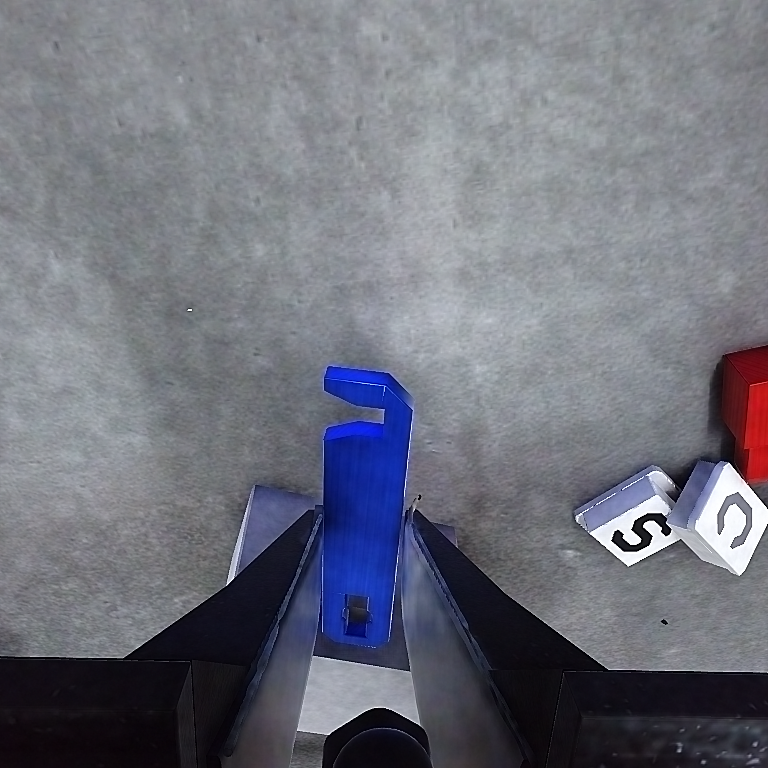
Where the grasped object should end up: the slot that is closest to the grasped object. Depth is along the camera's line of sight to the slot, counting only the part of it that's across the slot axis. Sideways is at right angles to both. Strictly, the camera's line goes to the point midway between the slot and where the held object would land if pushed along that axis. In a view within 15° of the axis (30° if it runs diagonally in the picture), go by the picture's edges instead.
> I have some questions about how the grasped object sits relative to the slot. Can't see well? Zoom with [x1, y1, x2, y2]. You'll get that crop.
[170, 430, 480, 740]
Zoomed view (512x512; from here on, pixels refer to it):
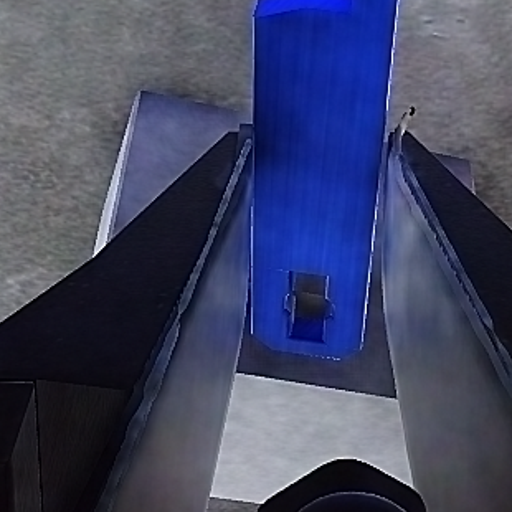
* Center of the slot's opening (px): [300, 307]
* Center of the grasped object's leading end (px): [307, 343]
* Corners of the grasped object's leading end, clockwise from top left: [266, 325], [353, 337], [349, 362], [261, 349]
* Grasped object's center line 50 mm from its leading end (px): [321, 96]
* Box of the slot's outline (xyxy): [244, 281, 353, 332]
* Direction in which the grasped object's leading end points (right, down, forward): [-0.06, 0.82, 0.58]
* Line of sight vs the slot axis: 37.2°
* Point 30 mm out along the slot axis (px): [359, 186]
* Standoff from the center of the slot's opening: 6 mm
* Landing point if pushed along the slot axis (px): [295, 366]
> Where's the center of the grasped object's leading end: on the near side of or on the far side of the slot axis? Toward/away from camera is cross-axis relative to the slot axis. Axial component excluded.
Near side
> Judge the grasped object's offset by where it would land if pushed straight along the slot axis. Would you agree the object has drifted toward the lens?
Yes
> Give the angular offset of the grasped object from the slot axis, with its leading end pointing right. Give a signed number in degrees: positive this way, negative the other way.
13.9
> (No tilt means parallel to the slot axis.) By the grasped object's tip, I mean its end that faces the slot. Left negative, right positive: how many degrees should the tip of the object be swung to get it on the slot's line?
-13.9°
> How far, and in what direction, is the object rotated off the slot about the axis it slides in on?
8.0 degrees clockwise
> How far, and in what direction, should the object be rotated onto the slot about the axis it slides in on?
8.0 degrees counterclockwise
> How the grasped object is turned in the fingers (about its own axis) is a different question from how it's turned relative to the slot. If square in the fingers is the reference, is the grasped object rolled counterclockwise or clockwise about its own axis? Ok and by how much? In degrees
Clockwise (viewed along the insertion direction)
Clockwise, 8.1°
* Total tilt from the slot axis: 14.7°
